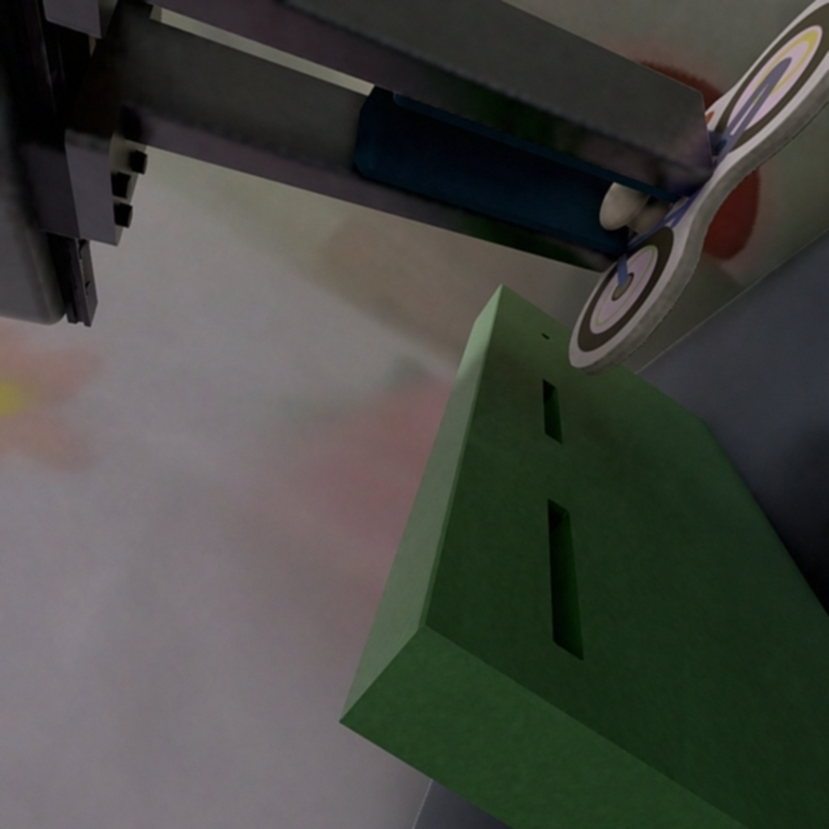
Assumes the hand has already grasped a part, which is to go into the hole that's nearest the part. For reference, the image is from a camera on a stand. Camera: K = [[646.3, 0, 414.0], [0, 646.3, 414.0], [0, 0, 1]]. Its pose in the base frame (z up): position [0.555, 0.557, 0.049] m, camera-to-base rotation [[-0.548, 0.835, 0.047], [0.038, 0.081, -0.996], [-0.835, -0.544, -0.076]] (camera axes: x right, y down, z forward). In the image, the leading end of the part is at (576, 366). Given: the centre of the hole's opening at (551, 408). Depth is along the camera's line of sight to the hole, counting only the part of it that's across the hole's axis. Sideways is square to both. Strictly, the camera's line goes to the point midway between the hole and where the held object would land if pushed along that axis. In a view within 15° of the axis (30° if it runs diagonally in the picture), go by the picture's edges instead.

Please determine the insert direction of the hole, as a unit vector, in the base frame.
[0.93, -0.36, 0.00]
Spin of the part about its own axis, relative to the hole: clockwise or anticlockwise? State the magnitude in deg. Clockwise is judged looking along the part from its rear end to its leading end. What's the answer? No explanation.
Anticlockwise, 6°
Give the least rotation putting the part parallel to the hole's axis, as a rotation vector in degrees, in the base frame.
[0, -1, -1]
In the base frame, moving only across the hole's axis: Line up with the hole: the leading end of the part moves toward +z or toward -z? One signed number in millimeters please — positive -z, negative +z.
2.2
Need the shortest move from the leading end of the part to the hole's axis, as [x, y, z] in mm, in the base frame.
[-1.0, -2.6, -2.2]
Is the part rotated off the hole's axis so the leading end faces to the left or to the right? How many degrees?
Right, 1°
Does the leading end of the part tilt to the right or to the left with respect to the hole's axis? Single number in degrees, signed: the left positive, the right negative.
-1
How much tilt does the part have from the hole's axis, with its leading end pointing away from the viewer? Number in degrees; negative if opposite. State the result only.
-1
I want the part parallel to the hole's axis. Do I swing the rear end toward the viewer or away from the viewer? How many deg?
Toward, 1°
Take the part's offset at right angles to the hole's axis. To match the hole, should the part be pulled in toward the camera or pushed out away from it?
Pushed out
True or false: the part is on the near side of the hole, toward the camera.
True
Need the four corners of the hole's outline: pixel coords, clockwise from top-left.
(542, 378), (557, 388), (563, 445), (544, 433)
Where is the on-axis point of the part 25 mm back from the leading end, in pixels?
(664, 252)
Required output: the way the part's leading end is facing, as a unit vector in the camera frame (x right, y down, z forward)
[-0.51, 0.76, 0.39]
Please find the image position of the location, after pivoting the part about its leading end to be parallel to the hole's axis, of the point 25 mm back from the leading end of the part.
(666, 253)
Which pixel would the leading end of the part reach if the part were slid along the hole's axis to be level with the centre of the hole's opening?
(543, 407)
